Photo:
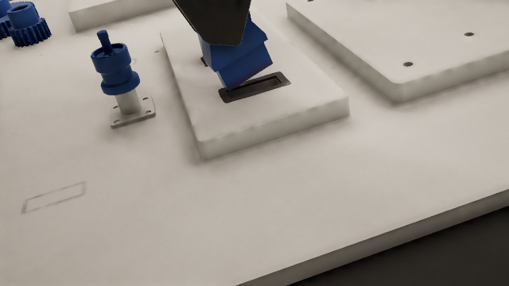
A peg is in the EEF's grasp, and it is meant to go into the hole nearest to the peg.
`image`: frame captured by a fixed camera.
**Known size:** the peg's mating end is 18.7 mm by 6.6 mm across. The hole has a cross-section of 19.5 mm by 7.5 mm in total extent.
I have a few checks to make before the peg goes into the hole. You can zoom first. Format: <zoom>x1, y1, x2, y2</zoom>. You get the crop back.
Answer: <zoom>190, 10, 310, 130</zoom>
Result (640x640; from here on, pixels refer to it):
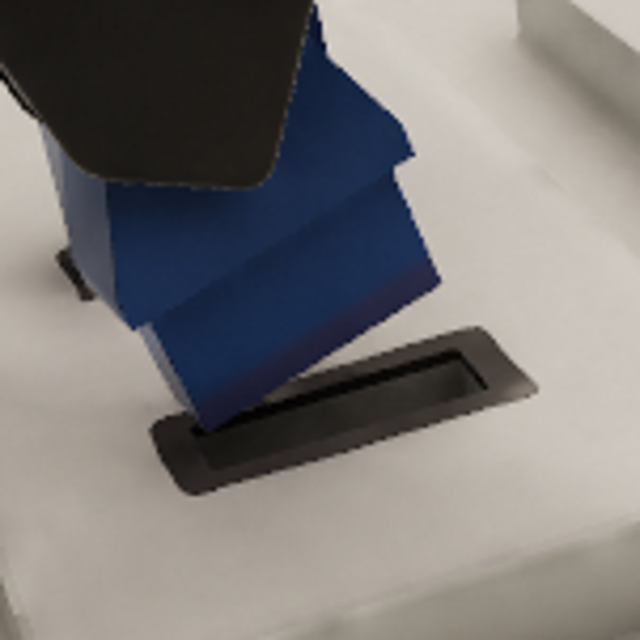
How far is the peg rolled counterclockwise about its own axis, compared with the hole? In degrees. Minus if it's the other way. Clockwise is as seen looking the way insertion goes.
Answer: 8
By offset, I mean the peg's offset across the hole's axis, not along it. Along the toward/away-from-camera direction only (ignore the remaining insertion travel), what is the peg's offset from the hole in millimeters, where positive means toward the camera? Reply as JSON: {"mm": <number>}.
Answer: {"mm": -2.7}
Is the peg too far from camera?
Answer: Yes
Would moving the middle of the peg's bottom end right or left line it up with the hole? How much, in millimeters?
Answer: Right, 1.0 mm
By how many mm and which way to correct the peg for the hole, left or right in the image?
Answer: 1.0 mm right
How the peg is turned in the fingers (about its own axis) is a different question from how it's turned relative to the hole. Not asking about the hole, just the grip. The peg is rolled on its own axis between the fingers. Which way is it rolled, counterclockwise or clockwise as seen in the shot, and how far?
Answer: Counterclockwise, 3°
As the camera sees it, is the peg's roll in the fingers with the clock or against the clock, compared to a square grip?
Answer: against the clock
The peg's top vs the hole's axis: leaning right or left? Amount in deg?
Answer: Left, 12°
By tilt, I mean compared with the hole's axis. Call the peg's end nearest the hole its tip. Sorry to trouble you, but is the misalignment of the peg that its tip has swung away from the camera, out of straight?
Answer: Yes
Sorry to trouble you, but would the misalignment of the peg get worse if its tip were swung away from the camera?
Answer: Yes
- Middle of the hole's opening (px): (337, 409)
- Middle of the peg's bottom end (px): (307, 341)
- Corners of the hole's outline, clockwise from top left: (186, 428), (457, 346), (492, 389), (211, 474)
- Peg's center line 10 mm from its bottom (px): (246, 218)
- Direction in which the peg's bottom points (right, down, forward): [0.38, 0.71, 0.59]
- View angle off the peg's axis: 62°
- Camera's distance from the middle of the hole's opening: 17.0 cm
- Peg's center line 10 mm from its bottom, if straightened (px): (277, 202)
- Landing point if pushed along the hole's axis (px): (318, 394)
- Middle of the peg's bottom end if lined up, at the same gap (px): (326, 355)
